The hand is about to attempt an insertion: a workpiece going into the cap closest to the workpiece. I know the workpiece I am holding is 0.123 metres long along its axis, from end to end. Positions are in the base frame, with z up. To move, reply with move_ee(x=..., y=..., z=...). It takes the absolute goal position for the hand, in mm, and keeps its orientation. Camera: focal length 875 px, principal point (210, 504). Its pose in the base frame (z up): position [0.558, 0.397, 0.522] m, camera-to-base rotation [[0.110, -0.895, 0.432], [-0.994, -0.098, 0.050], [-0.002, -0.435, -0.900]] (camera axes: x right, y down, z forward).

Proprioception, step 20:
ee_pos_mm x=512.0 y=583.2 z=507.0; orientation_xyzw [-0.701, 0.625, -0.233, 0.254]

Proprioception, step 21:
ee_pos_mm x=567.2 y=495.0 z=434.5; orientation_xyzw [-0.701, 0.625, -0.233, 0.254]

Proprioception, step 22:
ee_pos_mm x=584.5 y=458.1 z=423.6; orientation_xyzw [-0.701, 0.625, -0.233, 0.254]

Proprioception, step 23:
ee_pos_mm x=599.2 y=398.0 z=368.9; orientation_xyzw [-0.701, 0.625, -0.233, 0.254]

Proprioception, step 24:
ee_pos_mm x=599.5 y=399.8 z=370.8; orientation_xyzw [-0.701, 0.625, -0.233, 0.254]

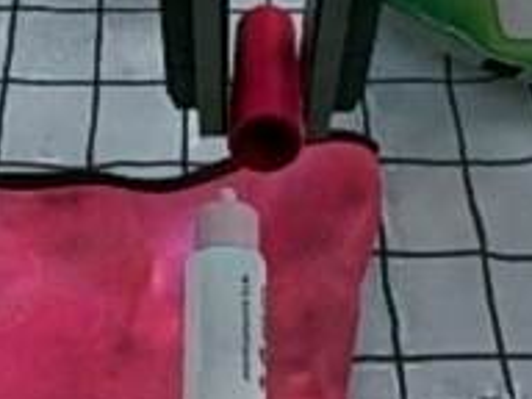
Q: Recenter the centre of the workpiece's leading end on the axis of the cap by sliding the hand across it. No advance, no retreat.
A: move_ee(x=600.2, y=391.7, z=362.4)
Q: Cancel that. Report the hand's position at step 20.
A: x=512.0 y=583.2 z=507.0
